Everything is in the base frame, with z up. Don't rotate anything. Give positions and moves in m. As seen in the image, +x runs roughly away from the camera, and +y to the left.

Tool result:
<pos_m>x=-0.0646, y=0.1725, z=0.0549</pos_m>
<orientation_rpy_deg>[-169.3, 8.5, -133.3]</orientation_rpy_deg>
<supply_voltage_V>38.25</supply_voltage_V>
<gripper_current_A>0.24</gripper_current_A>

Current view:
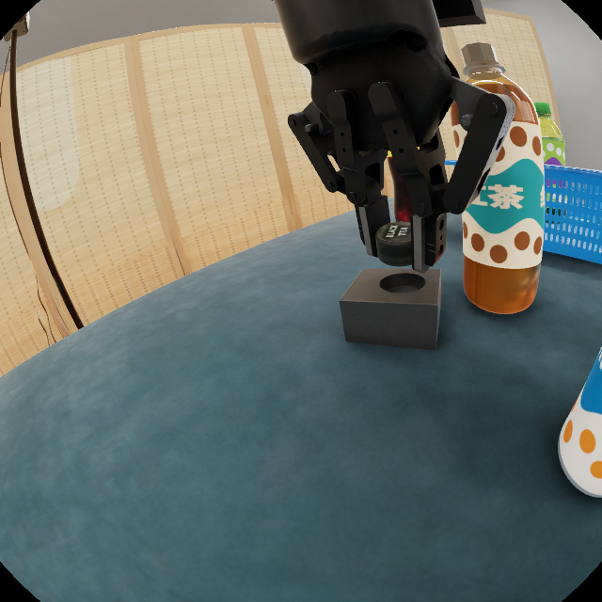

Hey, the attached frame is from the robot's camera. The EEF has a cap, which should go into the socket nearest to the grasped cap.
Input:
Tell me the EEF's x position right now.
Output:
-0.0646
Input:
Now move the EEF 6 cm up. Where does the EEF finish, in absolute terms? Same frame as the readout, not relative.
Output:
x=-0.0646, y=0.1725, z=0.1149
